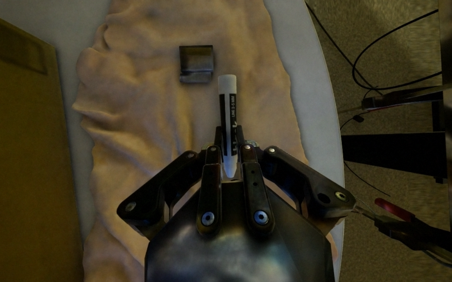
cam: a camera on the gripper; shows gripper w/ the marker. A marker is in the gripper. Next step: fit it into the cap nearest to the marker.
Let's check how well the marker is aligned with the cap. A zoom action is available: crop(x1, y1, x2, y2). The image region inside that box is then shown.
crop(180, 120, 280, 220)
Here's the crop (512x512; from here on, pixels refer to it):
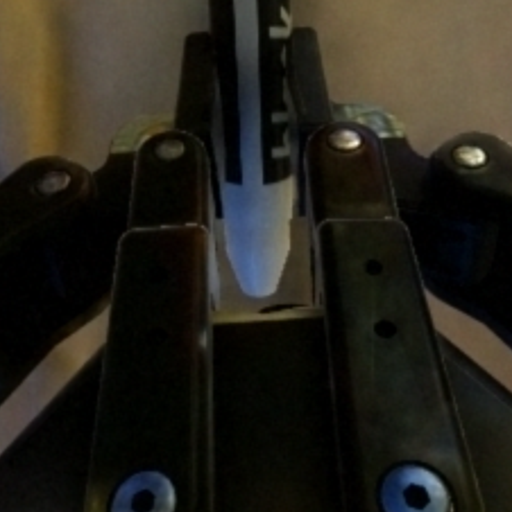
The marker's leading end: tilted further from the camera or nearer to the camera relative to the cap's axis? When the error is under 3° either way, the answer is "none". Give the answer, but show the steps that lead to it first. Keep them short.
If it were straight, the marker would be seen about 75° from end-on
It's seen about 61° from end-on
Its back end leans 75 - 61 = 14° nearer to the camera, so its leading end points further from the camera
Answer: further
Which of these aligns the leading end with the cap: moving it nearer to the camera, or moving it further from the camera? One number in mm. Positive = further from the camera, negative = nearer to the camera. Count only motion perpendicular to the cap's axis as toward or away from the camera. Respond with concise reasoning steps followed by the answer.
Leading end at x=259, y=287, cap at x=290, y=313
Gap along the axis ≈ 6.6 mm
Pushed straight in, it lands at x=259, y=316
Its miss has a component of 2.9 px nearer to the camera
Scale that way ≈ 1.28 px/mm
Offset = 2.9 / 1.28 = 2.3 mm
Answer: 2.3
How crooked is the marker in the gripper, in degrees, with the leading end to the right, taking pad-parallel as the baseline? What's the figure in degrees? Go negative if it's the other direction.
-1
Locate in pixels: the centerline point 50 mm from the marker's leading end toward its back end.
x=251, y=77
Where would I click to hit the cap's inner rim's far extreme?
x=289, y=304
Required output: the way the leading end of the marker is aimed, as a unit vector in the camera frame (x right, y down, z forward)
[0.04, 0.97, 0.25]
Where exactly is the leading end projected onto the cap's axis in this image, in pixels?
x=290, y=285
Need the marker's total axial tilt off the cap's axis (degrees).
15°
